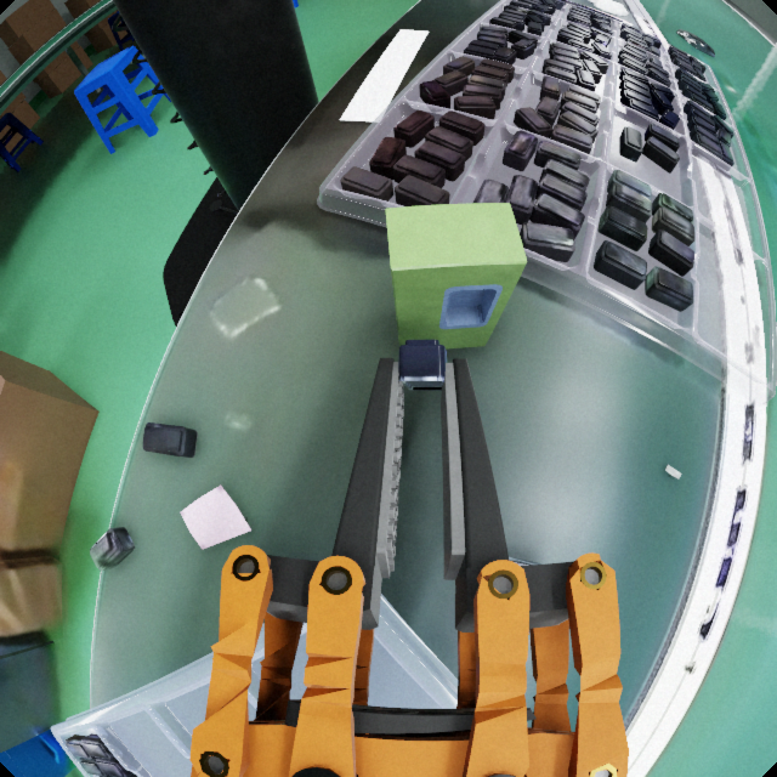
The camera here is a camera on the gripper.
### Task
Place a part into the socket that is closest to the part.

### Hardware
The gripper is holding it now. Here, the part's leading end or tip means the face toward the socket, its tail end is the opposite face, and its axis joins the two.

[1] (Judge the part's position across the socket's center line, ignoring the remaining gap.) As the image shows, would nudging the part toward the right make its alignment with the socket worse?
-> No

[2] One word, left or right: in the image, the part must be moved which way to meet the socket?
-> right

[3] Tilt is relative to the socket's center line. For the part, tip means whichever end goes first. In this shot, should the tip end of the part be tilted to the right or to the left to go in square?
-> It should be tilted to the left.

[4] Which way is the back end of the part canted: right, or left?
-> It's canted left.

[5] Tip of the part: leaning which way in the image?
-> Right

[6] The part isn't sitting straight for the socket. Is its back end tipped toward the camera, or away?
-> Away
